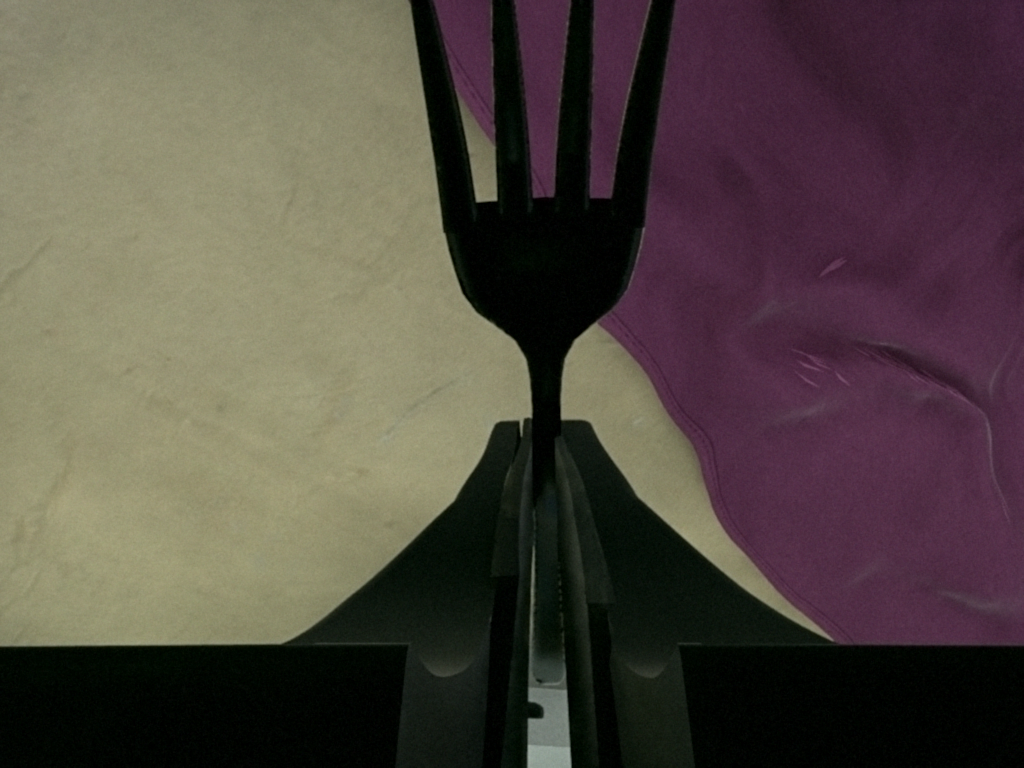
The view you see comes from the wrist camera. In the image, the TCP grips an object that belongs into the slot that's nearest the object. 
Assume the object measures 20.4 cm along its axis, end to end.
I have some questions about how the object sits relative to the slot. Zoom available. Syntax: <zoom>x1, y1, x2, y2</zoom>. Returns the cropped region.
<zoom>460, 598, 630, 768</zoom>
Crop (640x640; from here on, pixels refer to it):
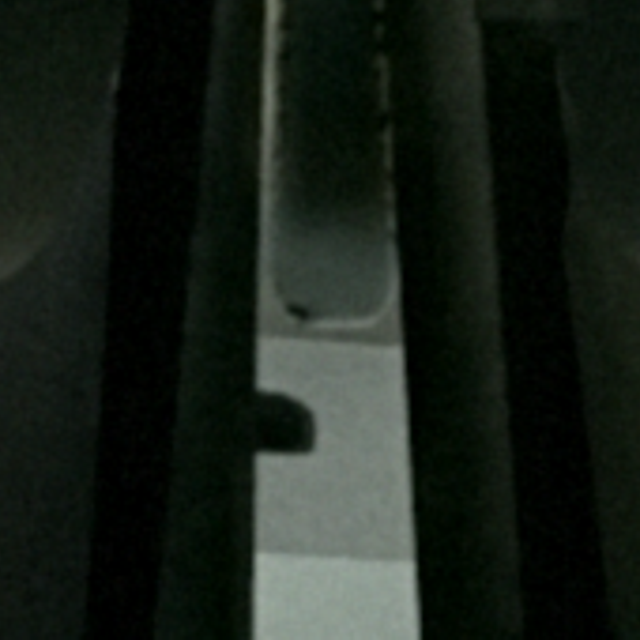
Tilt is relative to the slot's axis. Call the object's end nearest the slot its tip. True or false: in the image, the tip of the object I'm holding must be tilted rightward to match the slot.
False
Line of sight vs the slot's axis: 22°
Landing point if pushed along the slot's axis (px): [276, 376]
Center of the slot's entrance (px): [237, 419]
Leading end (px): [333, 319]
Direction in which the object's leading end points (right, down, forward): [0.03, 0.56, 0.83]
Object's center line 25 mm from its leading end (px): [333, 201]
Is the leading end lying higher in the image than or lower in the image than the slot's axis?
Higher
